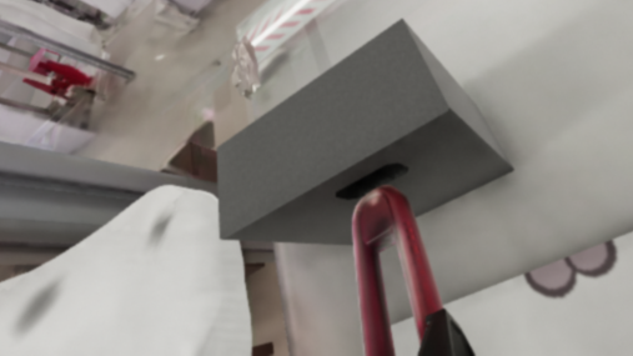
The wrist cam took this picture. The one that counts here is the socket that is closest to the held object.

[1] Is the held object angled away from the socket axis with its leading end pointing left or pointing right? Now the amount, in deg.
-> right, 6°
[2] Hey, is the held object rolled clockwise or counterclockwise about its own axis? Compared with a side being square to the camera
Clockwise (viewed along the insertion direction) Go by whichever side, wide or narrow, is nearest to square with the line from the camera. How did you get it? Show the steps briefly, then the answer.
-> Across its leading end, its midline runs from (363, 201) to (391, 184)
Square to the camera, that would run from (359, 196) to (394, 189)
So it's rolled about 32° counterclockwise
Final answer: counterclockwise
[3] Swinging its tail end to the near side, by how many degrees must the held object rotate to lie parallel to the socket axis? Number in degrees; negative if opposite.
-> -19
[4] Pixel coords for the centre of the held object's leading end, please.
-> (376, 193)
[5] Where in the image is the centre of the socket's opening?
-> (372, 182)
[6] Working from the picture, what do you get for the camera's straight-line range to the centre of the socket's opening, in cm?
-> 11.3 cm
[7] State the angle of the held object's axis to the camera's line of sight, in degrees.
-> 53°
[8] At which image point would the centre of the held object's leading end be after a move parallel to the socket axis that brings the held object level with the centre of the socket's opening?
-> (373, 181)
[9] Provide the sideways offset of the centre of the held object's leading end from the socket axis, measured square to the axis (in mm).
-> 0.5 mm
